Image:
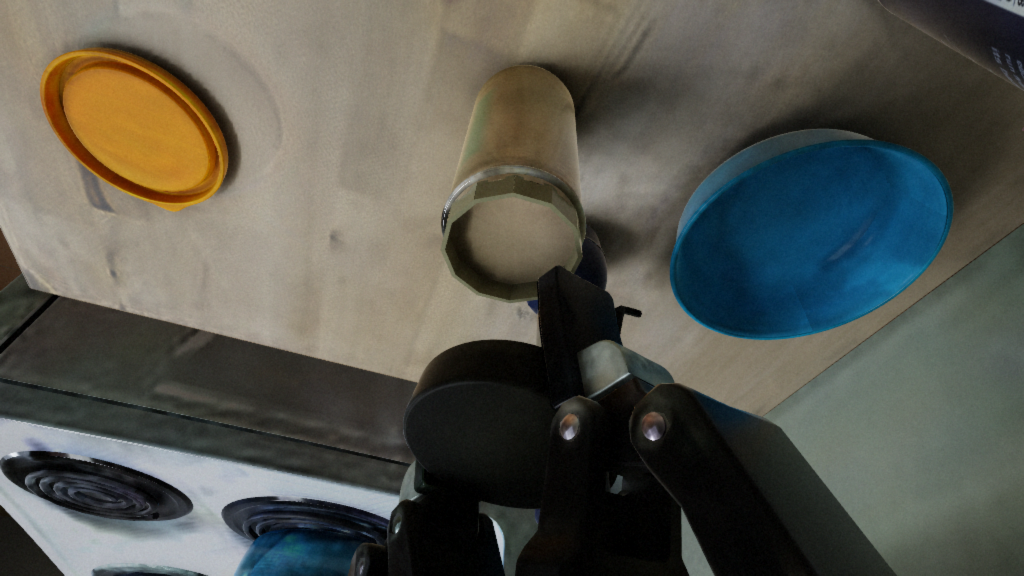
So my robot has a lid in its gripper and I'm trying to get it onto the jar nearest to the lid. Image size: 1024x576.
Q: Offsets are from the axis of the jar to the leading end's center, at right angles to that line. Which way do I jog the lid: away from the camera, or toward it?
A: toward
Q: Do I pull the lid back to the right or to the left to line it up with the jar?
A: left
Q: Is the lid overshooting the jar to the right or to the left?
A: right
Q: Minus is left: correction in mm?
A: -3.9 mm
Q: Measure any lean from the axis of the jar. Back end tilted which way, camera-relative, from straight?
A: Toward the camera.
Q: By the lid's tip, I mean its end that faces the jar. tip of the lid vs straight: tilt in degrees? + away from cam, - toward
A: +6°
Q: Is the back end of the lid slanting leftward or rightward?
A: It slants leftward.
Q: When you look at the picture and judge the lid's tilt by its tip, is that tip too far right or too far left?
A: The tip is too far right.
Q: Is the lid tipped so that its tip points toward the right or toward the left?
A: Its tip points toward the right.
